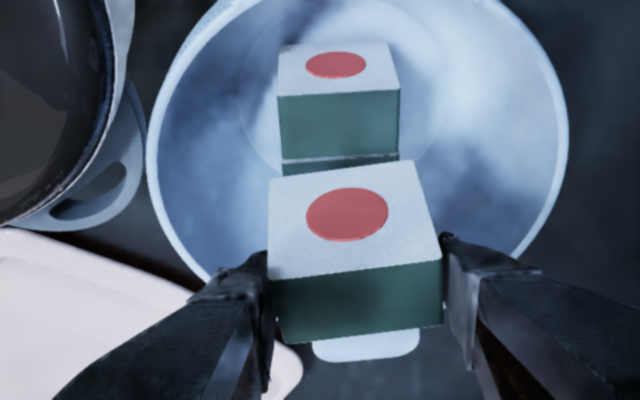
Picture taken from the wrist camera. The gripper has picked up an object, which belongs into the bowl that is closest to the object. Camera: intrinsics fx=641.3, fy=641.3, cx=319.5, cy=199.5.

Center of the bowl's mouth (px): [360, 180]
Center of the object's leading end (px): [345, 200]
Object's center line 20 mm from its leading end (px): [351, 253]
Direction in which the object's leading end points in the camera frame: [-0.05, -0.61, 0.79]
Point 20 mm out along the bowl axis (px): [369, 223]
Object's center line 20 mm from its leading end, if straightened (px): [353, 250]
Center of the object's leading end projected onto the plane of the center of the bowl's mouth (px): [339, 163]
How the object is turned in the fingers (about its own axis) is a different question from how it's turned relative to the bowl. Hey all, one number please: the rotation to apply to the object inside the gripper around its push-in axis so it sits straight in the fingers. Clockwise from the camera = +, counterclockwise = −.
4.5°
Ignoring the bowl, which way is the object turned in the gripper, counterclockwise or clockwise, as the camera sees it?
It's turned counterclockwise in the gripper.
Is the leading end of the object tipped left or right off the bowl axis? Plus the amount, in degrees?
1.2° right
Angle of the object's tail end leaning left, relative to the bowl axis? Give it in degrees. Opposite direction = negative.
+1.2
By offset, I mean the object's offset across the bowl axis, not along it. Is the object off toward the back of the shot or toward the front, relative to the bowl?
Toward the front
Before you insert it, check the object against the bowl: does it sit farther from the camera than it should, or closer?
Closer
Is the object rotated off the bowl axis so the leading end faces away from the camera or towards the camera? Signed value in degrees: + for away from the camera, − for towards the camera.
-2.5
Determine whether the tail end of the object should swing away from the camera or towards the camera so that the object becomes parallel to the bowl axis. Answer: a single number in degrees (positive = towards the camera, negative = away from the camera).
+2.5
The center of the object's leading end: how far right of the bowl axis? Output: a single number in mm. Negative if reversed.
-5.1
